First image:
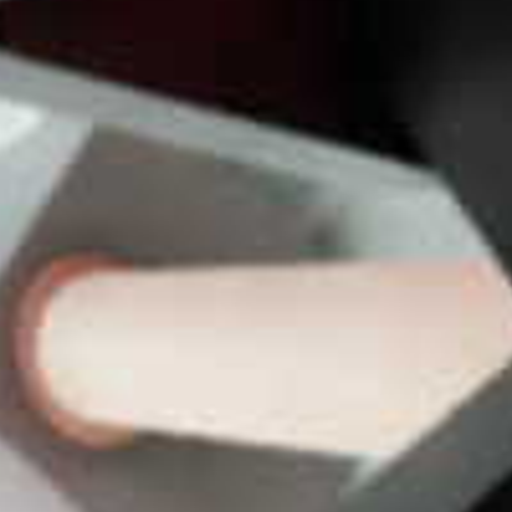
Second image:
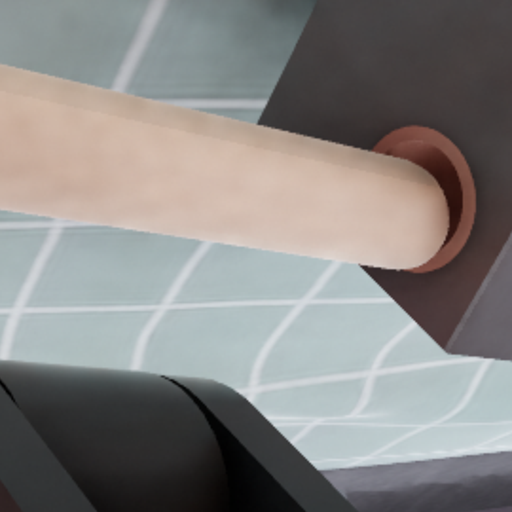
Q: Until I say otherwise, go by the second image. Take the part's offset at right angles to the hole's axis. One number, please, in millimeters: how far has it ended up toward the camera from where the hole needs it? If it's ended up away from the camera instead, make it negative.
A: +0.7 mm

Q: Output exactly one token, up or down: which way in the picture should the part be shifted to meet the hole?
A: up

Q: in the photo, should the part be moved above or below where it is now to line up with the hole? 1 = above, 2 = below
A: 1

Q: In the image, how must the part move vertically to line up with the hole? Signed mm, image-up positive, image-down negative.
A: +2.6 mm

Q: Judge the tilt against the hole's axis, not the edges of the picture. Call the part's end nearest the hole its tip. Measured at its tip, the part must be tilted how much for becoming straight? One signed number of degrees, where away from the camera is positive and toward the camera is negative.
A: -12°

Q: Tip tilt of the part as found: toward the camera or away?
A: As found, the tip is tilted 12° away from the camera.

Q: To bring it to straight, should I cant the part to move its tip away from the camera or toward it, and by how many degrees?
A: Tip toward the camera, 12°
